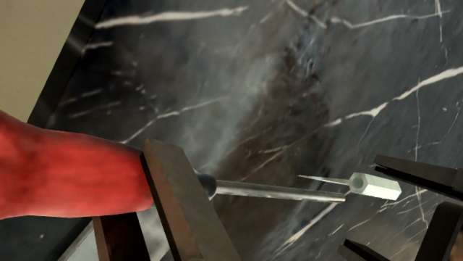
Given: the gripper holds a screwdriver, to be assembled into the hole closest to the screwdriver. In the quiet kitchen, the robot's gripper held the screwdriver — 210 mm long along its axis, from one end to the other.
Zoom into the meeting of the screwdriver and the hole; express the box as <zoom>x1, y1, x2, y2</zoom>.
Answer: <zoom>300, 160, 400, 260</zoom>
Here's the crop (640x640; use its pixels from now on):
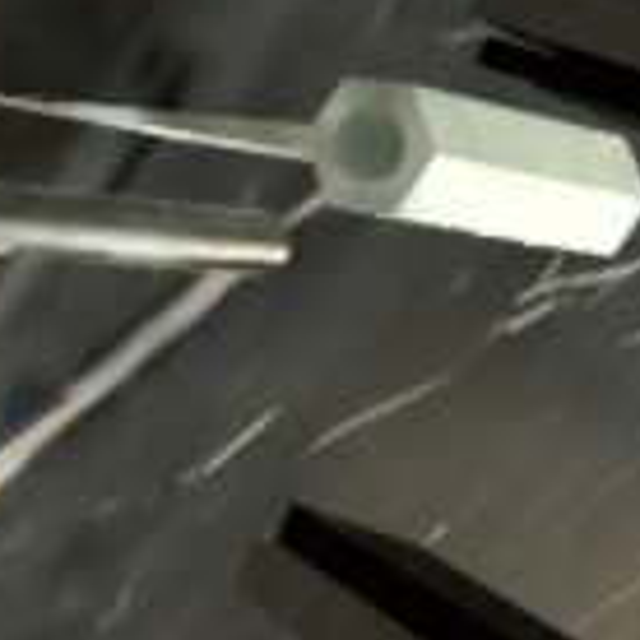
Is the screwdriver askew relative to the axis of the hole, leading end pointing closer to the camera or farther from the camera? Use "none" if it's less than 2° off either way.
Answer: farther
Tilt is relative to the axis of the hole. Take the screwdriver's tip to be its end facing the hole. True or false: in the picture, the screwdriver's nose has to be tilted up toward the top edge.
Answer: False
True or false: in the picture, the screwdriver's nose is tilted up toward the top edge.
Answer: True
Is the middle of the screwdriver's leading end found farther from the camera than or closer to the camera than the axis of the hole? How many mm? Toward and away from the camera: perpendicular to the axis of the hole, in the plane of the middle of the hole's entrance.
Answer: 1.4 mm farther
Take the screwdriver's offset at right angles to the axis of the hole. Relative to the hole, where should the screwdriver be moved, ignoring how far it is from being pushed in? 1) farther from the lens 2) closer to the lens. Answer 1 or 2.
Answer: 2
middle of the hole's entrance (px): (368, 145)
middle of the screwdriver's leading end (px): (265, 243)
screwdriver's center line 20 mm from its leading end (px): (135, 231)
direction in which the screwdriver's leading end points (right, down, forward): [0.69, 0.16, 0.70]
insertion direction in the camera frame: [0.72, 0.19, 0.67]
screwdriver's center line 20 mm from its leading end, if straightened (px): (127, 221)
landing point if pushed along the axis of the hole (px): (336, 255)
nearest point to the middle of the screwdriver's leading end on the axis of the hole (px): (298, 130)
